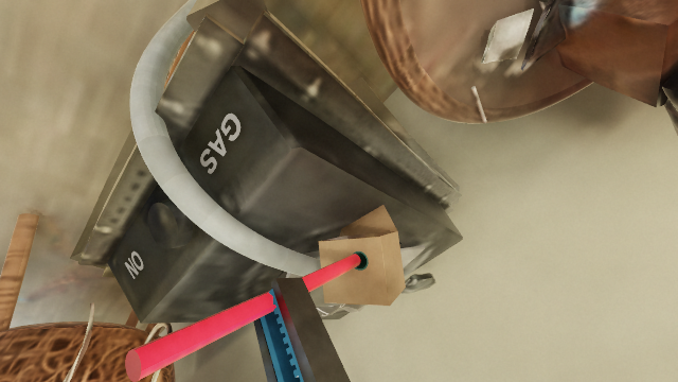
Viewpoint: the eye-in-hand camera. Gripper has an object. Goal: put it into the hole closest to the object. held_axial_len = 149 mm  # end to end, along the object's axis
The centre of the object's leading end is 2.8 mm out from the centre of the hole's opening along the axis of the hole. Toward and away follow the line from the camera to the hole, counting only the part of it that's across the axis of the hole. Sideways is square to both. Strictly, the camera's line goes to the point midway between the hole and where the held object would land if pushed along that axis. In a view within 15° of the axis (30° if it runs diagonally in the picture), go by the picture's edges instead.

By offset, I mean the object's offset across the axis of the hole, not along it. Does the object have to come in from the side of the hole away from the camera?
Yes
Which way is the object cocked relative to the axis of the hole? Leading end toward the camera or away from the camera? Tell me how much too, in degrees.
0°
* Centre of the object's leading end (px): (354, 260)
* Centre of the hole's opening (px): (359, 260)
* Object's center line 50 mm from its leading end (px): (322, 275)
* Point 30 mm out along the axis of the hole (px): (342, 268)
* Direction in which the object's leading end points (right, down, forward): [0.45, 0.06, 0.89]
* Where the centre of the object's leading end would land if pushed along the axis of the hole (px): (356, 259)
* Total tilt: 1°
